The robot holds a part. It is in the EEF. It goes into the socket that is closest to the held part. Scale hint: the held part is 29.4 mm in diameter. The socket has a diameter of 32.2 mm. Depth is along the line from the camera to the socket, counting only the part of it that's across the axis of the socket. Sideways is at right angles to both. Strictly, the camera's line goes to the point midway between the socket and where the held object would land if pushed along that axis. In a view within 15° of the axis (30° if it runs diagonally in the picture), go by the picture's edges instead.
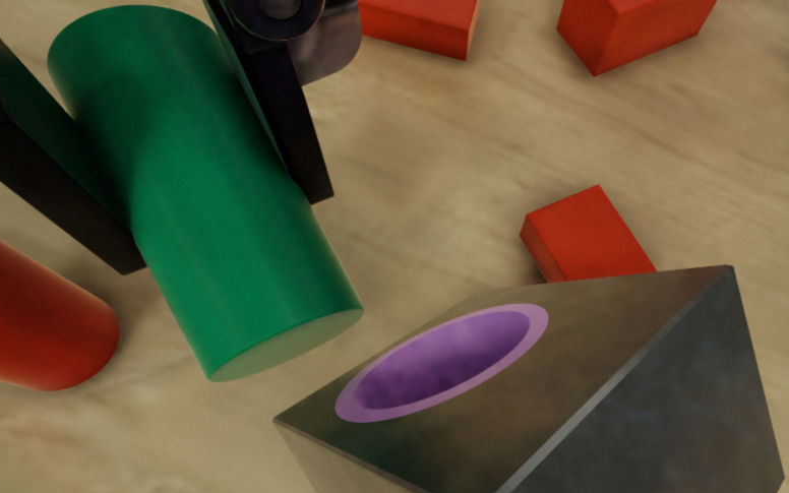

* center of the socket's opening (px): (441, 354)
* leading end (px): (292, 345)
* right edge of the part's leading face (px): (366, 310)
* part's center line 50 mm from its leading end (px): (169, 111)
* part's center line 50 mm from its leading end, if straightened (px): (131, 64)
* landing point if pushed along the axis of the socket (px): (317, 388)
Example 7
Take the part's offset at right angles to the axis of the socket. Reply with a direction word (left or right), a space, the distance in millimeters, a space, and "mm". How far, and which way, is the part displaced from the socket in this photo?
left 22.0 mm
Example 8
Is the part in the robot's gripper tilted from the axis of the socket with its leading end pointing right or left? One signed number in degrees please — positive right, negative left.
0.2
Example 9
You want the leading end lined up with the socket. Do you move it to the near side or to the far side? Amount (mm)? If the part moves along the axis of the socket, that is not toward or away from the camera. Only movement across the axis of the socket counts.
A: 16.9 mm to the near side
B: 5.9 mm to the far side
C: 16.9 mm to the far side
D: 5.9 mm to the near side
A
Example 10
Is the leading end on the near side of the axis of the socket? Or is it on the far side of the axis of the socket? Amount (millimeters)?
far side, 16.9 mm
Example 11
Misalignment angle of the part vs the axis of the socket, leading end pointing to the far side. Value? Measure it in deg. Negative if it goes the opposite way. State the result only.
-19.8
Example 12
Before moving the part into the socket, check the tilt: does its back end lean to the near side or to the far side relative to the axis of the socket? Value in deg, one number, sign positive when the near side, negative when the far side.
-19.8
